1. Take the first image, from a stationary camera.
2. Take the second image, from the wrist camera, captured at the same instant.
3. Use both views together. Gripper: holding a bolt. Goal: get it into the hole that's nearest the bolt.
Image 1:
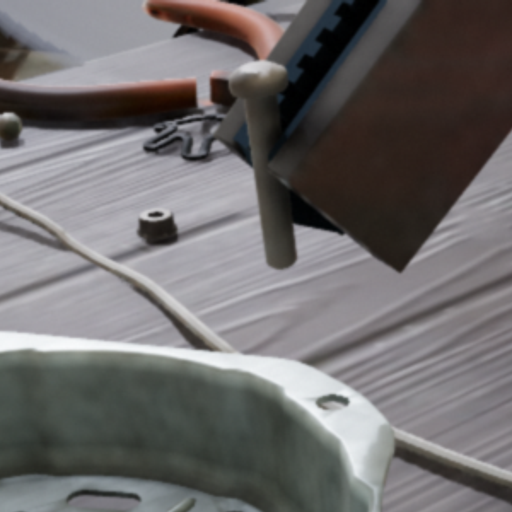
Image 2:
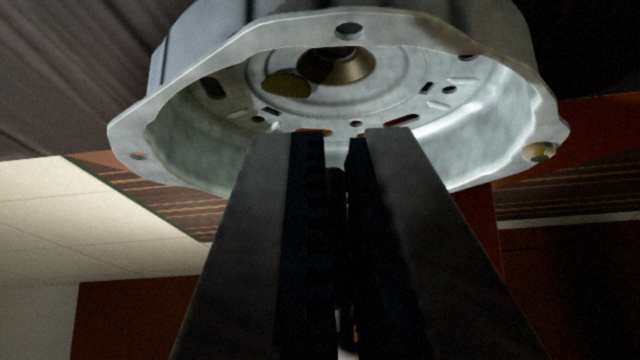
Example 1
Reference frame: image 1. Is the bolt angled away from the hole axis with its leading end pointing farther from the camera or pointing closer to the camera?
Farther

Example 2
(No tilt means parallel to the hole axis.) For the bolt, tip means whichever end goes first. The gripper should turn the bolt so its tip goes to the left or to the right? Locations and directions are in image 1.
So the tip goes to the left.

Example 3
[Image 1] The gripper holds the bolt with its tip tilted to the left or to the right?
The tip is tilted to the right.

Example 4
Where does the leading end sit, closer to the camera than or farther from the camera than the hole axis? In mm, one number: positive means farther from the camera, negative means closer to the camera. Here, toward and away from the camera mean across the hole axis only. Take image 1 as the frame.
1
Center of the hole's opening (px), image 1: (332, 402)
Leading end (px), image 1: (282, 264)
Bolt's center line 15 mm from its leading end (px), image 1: (268, 160)
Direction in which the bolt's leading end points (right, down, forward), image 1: [0.15, 0.84, 0.53]
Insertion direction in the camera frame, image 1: [0.07, 0.88, 0.48]
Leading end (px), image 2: (331, 169)
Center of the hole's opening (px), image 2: (349, 31)
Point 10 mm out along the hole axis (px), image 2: (352, 88)
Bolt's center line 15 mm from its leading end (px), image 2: (336, 271)
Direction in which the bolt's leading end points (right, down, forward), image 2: [-0.04, -0.96, 0.27]
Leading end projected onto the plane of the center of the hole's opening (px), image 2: (327, 51)
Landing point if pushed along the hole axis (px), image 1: (288, 402)
